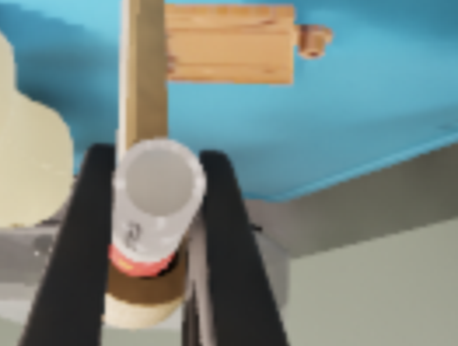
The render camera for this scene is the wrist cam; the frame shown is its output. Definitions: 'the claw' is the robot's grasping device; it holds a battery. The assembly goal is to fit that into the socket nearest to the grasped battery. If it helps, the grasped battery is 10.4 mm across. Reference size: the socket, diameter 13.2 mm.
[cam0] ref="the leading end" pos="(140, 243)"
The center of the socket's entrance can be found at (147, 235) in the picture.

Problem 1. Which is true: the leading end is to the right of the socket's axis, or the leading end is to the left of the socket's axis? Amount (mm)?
1.0 mm left
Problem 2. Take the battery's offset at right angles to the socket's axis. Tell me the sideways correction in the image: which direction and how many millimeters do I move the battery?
Right, 1.0 mm
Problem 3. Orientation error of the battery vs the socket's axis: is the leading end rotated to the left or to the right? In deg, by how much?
0°
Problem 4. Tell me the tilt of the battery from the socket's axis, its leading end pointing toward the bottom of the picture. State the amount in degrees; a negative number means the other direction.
0
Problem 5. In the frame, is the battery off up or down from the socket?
down
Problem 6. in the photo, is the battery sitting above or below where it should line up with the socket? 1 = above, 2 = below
2
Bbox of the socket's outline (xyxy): [104, 193, 189, 278]
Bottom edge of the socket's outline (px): (146, 278)
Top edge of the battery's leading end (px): (141, 211)
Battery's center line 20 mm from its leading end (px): (148, 220)
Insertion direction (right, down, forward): [-0.08, 0.27, 0.96]
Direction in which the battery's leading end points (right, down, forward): [-0.08, 0.27, 0.96]
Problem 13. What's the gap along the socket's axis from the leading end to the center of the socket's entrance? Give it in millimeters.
Unclear from nearly end-on: about 0 to 8 mm. A side view would settle it.
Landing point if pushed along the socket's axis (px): (140, 244)
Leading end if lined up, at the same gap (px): (147, 235)
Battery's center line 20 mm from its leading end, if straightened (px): (148, 221)
